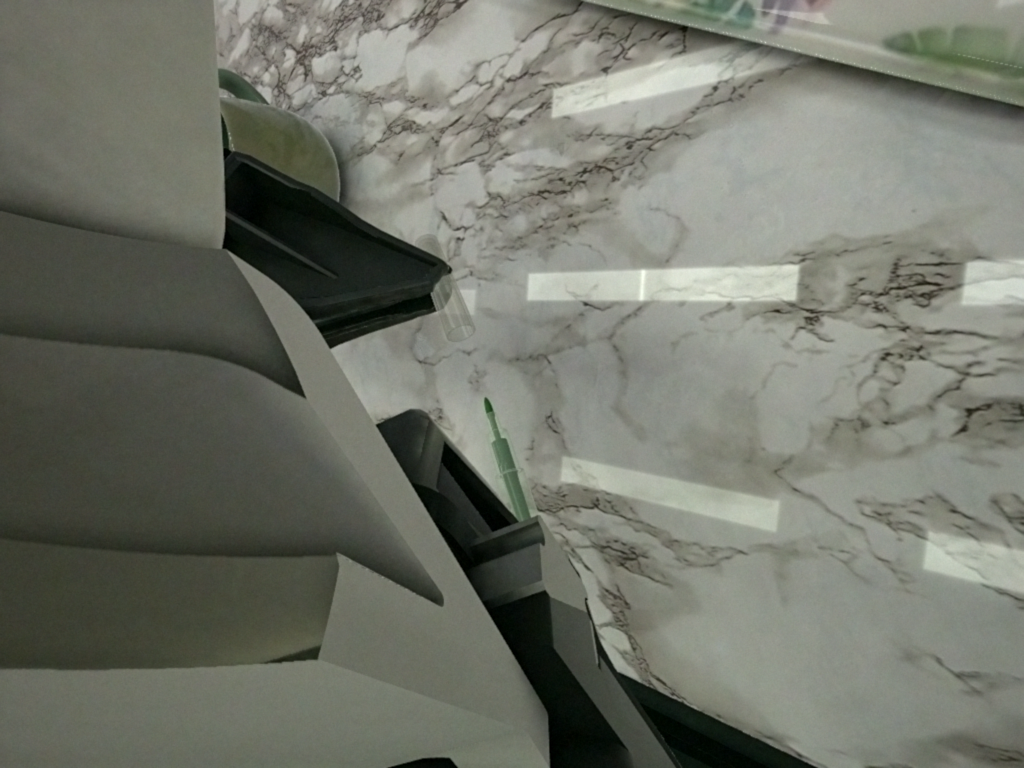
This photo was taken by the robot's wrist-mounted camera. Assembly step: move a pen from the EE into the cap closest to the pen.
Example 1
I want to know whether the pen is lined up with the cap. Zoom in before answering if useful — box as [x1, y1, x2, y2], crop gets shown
[420, 280, 610, 470]
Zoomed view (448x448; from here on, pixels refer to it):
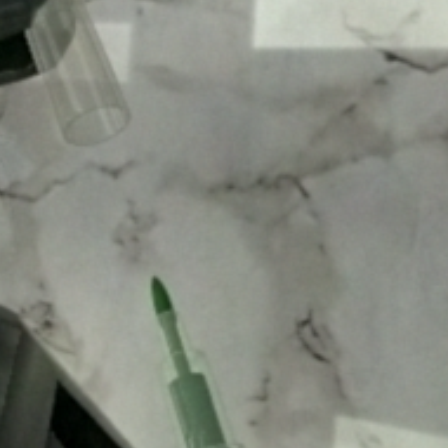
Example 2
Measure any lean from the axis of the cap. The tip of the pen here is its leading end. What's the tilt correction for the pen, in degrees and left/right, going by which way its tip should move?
4° left
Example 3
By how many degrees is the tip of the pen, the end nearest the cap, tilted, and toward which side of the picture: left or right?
4° to the right
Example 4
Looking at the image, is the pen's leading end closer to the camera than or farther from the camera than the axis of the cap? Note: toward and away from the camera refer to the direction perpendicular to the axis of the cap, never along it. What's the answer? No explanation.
farther
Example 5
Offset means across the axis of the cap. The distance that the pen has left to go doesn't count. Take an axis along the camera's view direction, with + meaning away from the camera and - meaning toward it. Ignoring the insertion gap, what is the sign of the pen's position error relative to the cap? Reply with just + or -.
+
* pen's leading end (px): (154, 276)
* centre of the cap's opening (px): (97, 125)
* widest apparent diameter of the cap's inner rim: 60 px
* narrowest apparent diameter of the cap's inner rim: 30 px
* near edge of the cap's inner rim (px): (91, 111)
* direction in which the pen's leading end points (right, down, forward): [-0.29, -0.87, 0.39]
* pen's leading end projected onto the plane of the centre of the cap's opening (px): (103, 146)
